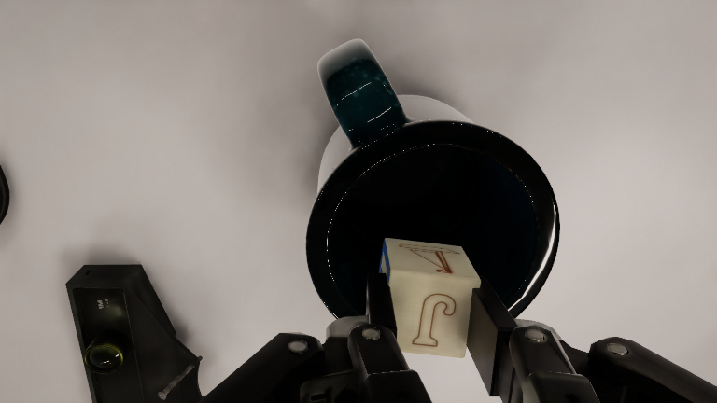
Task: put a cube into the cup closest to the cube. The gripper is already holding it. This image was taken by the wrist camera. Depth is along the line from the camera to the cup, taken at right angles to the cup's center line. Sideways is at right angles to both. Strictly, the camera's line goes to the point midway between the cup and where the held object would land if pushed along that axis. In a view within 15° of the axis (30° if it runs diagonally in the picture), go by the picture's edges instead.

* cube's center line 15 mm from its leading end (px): [422, 295]
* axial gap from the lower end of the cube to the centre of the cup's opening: 12.6 mm
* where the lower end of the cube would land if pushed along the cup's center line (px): [411, 261]
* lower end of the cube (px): [416, 276]
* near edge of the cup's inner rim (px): [399, 154]
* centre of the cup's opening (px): [434, 248]

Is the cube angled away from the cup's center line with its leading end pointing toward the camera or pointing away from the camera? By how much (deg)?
away, 5°

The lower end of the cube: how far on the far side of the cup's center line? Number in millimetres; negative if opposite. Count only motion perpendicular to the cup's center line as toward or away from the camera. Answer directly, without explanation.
1.6

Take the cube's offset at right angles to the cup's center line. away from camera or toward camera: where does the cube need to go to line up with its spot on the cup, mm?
toward camera, 1.6 mm
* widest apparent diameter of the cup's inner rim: 213 px
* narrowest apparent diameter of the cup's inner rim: 186 px
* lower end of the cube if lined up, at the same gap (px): [441, 263]
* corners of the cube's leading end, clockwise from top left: [383, 236], [462, 245], [448, 315], [373, 306]
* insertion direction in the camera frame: [-0.06, -0.36, 0.93]
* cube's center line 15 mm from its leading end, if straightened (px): [424, 298]
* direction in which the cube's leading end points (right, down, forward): [-0.01, -0.28, 0.96]
